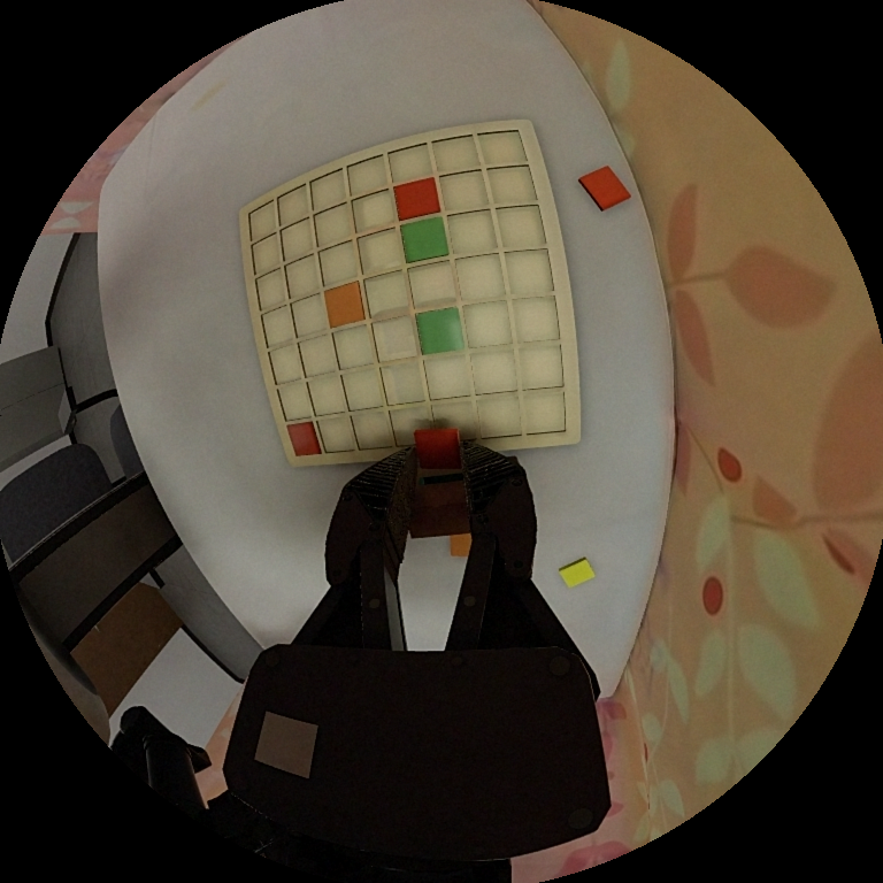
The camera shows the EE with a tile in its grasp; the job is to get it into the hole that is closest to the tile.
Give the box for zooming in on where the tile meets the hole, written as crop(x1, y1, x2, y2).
crop(380, 400, 500, 520)
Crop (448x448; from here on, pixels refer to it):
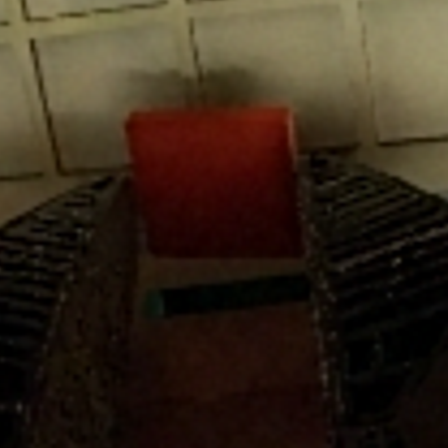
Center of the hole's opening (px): (251, 292)
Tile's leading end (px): (228, 250)
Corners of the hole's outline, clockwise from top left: (161, 290), (344, 268), (346, 294), (156, 316)
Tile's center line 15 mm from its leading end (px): (215, 172)
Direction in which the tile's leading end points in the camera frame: [0.14, 0.85, 0.51]
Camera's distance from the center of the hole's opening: 19.1 cm
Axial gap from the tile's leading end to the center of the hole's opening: 0.8 cm
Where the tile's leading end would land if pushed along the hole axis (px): (236, 293)
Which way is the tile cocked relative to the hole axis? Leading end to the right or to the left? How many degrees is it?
0.0°
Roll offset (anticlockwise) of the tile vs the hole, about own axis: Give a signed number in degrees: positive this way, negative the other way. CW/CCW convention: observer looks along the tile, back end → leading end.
-10.4
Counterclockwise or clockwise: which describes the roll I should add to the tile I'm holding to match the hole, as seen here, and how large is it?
Counterclockwise, 10.4°.
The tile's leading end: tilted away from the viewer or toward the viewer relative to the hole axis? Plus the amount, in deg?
10.1° away
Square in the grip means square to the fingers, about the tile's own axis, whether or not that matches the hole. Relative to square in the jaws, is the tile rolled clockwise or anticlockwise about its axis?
Clockwise
